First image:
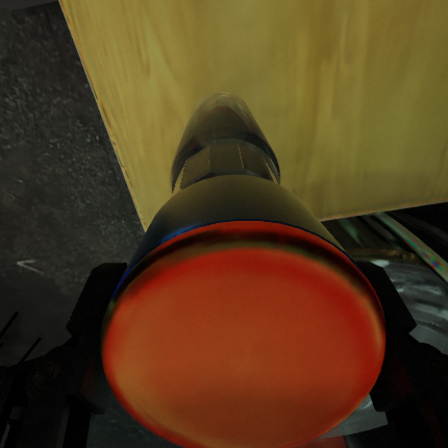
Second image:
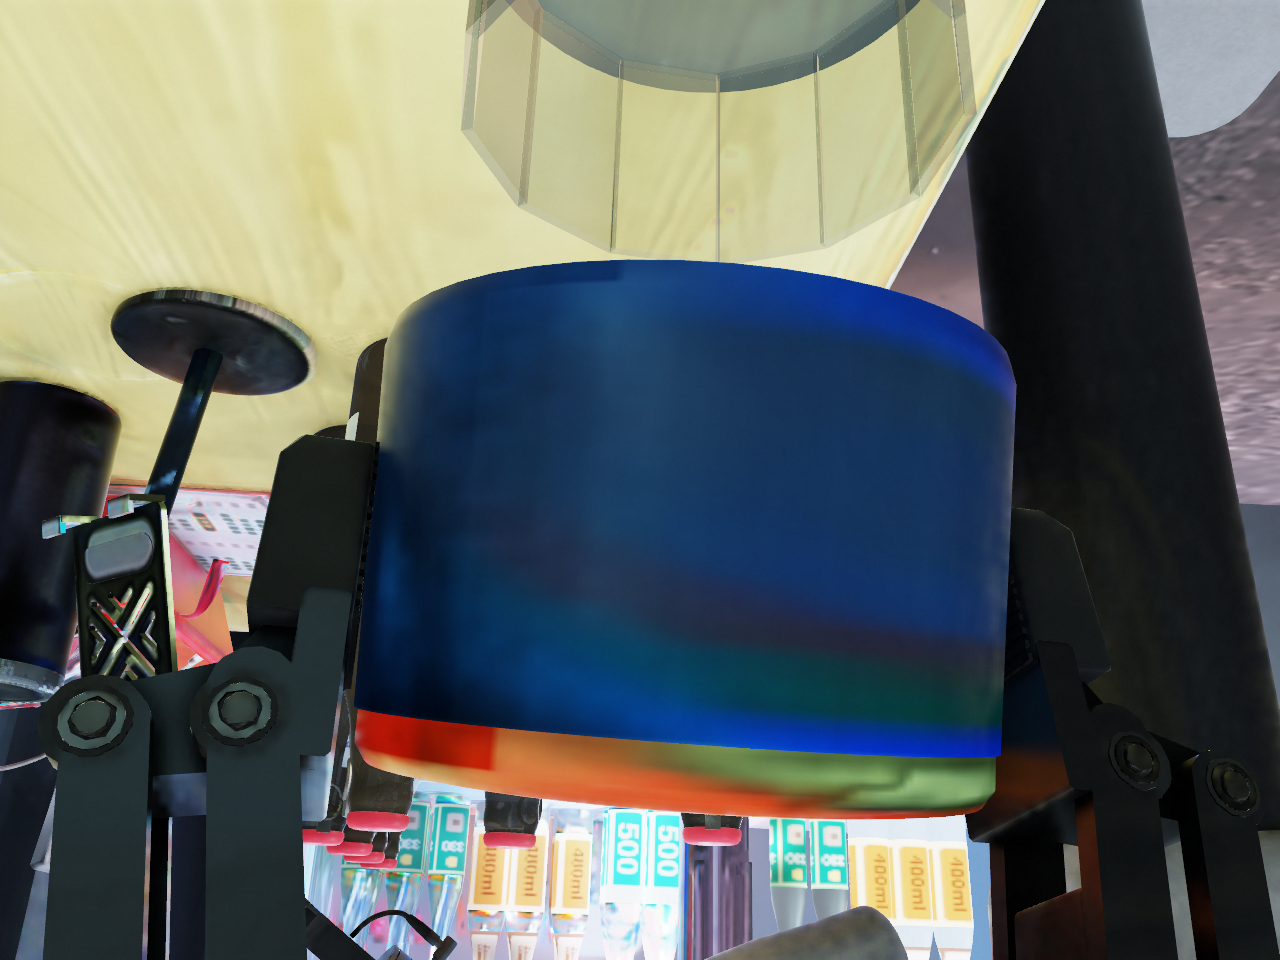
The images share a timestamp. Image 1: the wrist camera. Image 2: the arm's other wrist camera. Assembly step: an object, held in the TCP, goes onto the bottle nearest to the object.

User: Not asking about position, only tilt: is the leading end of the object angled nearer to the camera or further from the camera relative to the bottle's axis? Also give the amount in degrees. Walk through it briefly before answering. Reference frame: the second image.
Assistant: If it were straight, the object would be seen about 62° from end-on
It's seen about 74° from end-on
Its tail end leans 74 - 62 = 12° further from the camera, so its leading end points nearer to the camera
Final answer: Nearer, 12°
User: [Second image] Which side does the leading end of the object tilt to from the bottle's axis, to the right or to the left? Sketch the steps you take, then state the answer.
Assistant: Leading end at (695, 374)
30 mm back along its center line: (677, 665)
If it were straight, that would be at (692, 658)
The difference has a component of 16.2 px to the left
At about 10.37 px/mm, that's 16.2 / 10.37 = 1.6 mm
Its tail end leans asin(1.6 / 30) = 3° that way, so its leading end points to the right
Final answer: Right
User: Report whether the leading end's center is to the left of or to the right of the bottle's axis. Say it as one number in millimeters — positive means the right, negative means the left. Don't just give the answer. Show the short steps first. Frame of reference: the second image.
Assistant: Leading end at (695, 374), bottle at (714, 123)
Gap along the axis ≈ 29.1 mm
Pushed straight on, it lands at (698, 148)
Its miss has a component of 15.1 px to the left
Scale that way ≈ 8.9 px/mm
Offset = 15.1 / 8.9 = 1.7 mm
Final answer: -1.7
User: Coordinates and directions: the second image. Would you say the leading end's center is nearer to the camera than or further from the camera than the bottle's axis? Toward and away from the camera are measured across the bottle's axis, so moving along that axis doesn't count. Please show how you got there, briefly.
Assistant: The second image: leading end at (695, 374), bottle at (714, 123)
The first image: leading end at (233, 260), bottle at (228, 223)
Let g be the gap along the axis, d the offset away from the second image's camera, and s the offset to the right in the second image
s ≈ -1.7 mm
In the second image it looks 24.9 mm out along the axis: 0.76 g + 0.65 d + 0.01 s = 24.9
In the first image it looks 13.2 mm out along the axis: 0.58 g - 0.8 d + 0.16 s = 13.2
Solving: g = 29.1 mm, d = 4.3 mm
Final answer: Further
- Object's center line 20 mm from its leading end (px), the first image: (237, 297)
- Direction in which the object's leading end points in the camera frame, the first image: [-0.02, -0.30, 0.95]
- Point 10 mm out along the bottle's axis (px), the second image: (713, 197)
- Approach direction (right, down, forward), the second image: [0.03, -0.92, 0.38]
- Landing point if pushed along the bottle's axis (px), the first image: (229, 215)
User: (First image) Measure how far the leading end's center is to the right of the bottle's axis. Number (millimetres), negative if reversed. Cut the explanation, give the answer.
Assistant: 0.8
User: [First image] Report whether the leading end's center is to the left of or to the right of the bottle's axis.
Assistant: Right
